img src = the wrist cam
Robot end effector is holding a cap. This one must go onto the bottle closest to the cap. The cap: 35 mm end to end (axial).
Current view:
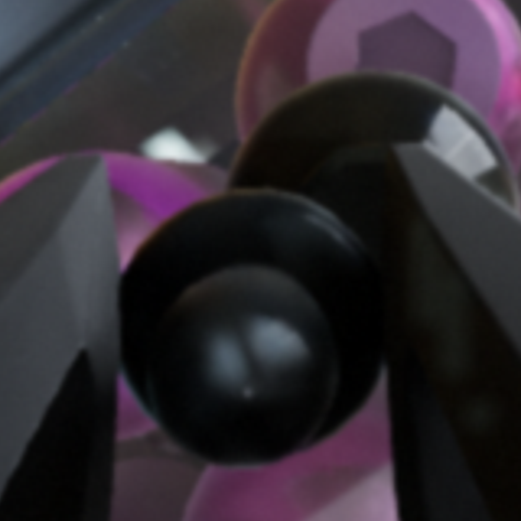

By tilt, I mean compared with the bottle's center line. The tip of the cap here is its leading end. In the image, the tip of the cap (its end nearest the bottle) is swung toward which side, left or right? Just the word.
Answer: left
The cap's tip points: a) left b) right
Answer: a
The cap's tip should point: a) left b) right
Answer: b
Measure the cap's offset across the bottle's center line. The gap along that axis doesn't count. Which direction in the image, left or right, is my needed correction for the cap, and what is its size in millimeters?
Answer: Right, 10.8 mm
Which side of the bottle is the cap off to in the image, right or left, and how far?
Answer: Left, 10.8 mm
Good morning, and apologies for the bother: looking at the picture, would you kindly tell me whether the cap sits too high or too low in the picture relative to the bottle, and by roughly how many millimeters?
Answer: Too low, by 6.6 mm
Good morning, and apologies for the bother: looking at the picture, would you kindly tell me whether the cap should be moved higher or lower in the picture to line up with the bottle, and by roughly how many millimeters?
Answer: Higher, by 6.6 mm
